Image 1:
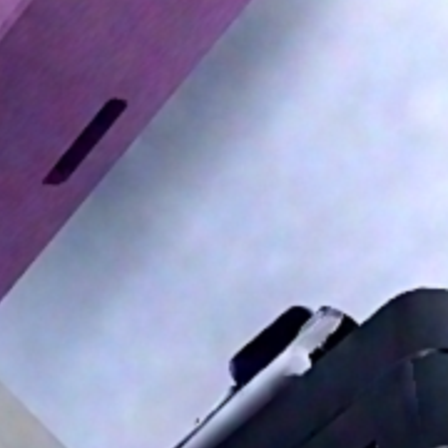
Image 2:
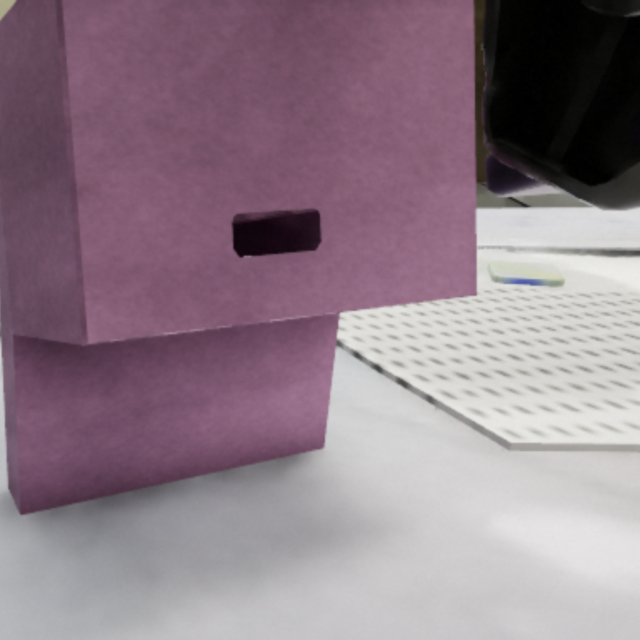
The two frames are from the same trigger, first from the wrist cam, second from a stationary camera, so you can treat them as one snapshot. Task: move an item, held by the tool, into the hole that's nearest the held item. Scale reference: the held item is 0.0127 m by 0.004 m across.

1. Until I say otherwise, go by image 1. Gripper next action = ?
Tilt the item's tail end 9° to the right and 5° further from the camera, pivoting on its leading end. Move the item 2 mm further from the camera. Then slide it straight in.
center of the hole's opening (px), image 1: [85, 142]
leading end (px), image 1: [265, 332]
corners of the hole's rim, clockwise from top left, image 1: [110, 97], [132, 100], [62, 185], [39, 184]
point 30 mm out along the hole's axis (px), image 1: [246, 311]
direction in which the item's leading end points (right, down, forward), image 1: [-0.54, -0.78, 0.31]
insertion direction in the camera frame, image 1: [-0.67, -0.70, 0.23]
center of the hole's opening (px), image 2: [277, 232]
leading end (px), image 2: [533, 174]
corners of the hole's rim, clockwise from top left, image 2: [231, 214], [319, 207], [321, 249], [233, 257]
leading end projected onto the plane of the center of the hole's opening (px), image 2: [281, 215]
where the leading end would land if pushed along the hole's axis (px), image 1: [80, 137]

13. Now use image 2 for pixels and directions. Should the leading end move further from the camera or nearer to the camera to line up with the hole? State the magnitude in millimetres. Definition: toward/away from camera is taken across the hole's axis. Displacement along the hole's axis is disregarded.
1 mm nearer

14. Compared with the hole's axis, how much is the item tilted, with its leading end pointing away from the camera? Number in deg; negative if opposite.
+7

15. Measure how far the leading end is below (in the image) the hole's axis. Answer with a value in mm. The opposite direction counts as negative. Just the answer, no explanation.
-2

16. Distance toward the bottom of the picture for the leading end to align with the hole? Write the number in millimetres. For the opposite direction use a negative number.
+2

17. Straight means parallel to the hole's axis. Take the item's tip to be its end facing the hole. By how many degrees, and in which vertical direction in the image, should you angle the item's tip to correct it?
7° up

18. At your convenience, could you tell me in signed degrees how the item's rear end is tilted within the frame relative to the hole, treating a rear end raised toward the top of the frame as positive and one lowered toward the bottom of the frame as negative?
+7°
